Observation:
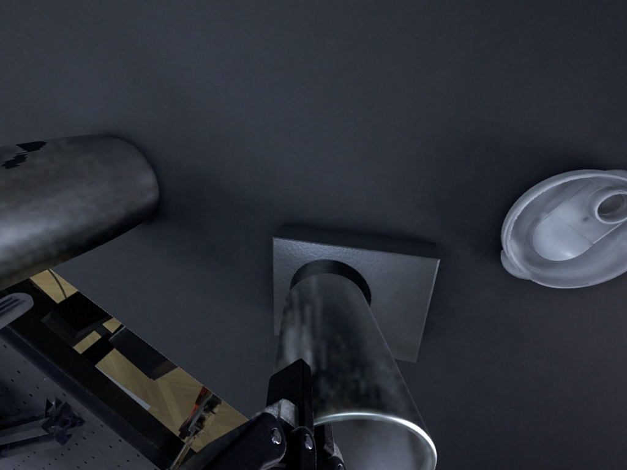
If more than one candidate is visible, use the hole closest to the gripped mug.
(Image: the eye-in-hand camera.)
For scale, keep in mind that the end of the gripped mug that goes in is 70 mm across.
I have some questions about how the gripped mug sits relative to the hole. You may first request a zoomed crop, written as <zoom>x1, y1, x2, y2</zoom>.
<zoom>90, 150, 410, 470</zoom>
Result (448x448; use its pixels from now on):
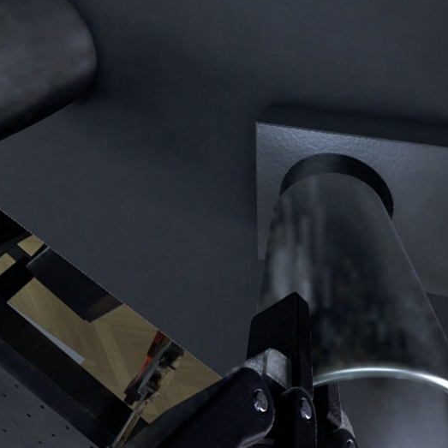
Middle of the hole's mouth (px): (334, 204)
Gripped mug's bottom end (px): (327, 220)
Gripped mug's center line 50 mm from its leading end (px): (337, 283)
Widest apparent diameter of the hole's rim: 116 px
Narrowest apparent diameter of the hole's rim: 94 px
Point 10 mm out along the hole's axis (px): (331, 213)
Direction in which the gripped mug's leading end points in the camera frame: [-0.06, -0.42, 0.91]
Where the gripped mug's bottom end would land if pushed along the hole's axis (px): (330, 210)

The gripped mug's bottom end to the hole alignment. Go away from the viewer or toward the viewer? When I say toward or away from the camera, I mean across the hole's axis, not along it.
Toward

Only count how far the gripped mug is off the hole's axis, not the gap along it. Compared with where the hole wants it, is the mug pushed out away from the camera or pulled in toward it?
Pushed out

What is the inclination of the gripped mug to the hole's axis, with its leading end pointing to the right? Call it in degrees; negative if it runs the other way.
-16
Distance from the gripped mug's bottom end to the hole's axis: 5.8 mm
